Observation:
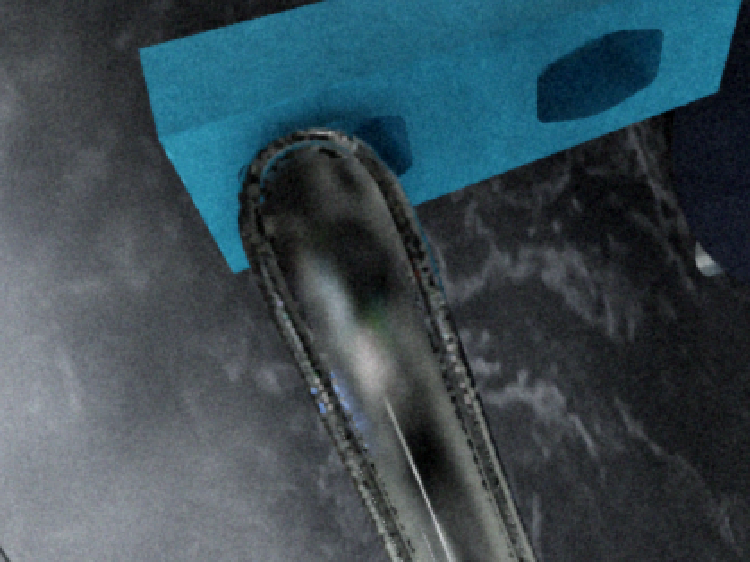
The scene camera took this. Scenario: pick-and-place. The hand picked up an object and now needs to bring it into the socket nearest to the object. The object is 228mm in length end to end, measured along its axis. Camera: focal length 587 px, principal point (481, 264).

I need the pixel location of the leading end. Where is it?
(297, 146)

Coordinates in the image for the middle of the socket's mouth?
(331, 169)

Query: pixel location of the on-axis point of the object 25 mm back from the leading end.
(348, 272)

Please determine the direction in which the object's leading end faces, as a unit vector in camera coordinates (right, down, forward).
[-0.42, -0.70, 0.58]

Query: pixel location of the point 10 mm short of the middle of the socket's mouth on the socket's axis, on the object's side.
(351, 206)

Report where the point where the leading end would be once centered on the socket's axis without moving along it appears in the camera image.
(336, 178)

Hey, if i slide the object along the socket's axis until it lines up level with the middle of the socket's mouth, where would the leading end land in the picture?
(292, 137)

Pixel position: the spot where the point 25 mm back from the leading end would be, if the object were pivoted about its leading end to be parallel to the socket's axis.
(354, 258)

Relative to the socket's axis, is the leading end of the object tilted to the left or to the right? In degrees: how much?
3° right

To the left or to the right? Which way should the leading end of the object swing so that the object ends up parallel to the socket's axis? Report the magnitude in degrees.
3° left

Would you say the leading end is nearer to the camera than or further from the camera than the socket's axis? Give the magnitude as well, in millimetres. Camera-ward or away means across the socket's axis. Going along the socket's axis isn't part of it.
7.8 mm nearer

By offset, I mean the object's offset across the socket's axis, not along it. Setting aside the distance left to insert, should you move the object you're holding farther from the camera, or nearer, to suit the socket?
Farther

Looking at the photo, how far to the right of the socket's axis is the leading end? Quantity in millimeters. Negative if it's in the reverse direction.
-2.8

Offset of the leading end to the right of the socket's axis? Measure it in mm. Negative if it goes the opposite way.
-2.8

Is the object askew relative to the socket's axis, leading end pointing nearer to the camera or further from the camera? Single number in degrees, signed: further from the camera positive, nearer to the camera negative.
-4

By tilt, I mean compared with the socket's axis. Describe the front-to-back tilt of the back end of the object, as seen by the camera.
Leaning away from the camera

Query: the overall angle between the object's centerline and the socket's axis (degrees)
5
